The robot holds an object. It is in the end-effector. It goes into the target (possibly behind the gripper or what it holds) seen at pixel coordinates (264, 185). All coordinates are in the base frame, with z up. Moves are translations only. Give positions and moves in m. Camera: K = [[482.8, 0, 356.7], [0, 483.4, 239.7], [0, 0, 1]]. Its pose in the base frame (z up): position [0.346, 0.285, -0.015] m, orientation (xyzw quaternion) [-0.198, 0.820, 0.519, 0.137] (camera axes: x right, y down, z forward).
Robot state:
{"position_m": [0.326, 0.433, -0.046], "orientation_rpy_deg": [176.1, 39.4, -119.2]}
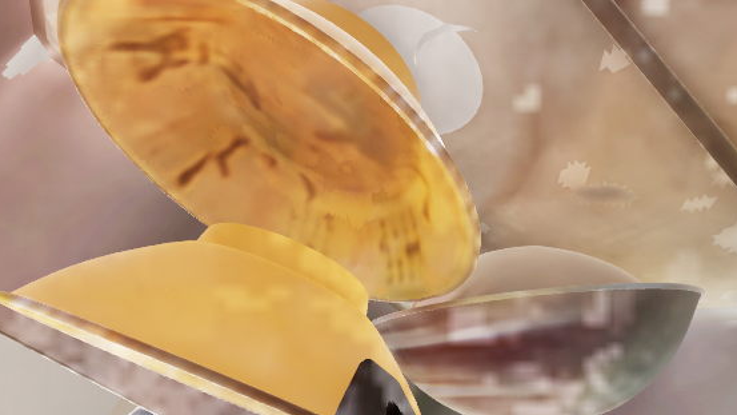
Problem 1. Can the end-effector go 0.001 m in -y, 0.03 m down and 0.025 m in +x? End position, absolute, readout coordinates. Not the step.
[0.351, 0.432, -0.076]
